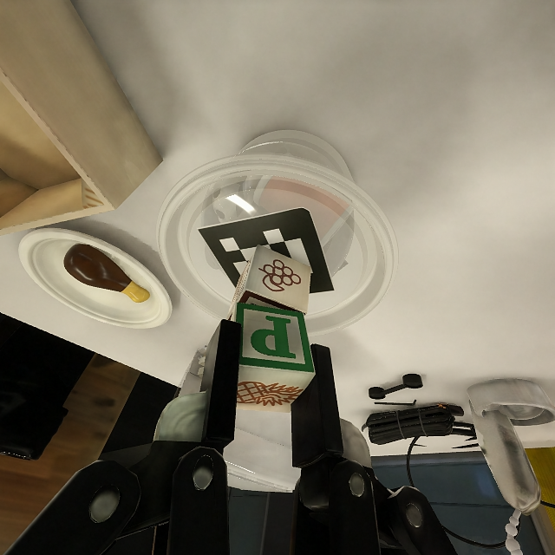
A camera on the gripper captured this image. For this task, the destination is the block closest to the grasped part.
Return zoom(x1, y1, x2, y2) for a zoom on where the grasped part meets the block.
zoom(150, 220, 340, 410)
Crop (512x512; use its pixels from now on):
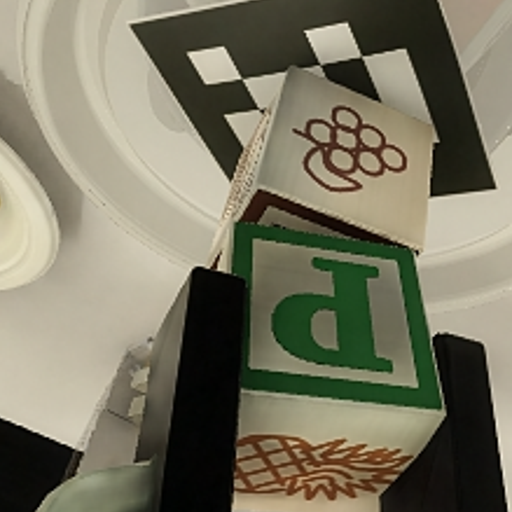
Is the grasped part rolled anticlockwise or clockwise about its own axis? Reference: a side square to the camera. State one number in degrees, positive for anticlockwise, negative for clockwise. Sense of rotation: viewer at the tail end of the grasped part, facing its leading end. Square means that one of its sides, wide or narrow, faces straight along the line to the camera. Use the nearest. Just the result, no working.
-15.8
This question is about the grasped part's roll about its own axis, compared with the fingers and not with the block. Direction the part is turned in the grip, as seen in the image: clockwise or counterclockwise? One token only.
counterclockwise
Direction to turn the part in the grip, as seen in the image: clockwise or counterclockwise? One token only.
clockwise
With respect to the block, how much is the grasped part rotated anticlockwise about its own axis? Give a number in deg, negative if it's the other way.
8.0
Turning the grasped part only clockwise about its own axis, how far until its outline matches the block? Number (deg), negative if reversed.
8.0
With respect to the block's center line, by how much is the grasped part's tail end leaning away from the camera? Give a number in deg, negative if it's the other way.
-9.7
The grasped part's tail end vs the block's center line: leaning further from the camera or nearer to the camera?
nearer
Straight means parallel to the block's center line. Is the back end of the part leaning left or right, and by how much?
Right, 10.5°
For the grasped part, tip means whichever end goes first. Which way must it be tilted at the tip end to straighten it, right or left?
right
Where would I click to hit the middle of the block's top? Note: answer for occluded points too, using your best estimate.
(307, 264)
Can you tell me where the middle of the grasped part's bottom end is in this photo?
(302, 293)
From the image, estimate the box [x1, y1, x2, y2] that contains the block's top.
[200, 184, 427, 329]
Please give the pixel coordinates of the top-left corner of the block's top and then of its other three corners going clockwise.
(254, 184), (427, 252), (350, 329), (200, 275)
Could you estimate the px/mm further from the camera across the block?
3.3
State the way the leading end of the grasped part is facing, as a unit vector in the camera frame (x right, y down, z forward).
[-0.07, -0.63, 0.77]
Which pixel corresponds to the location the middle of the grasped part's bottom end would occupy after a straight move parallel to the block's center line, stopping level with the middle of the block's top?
(307, 265)
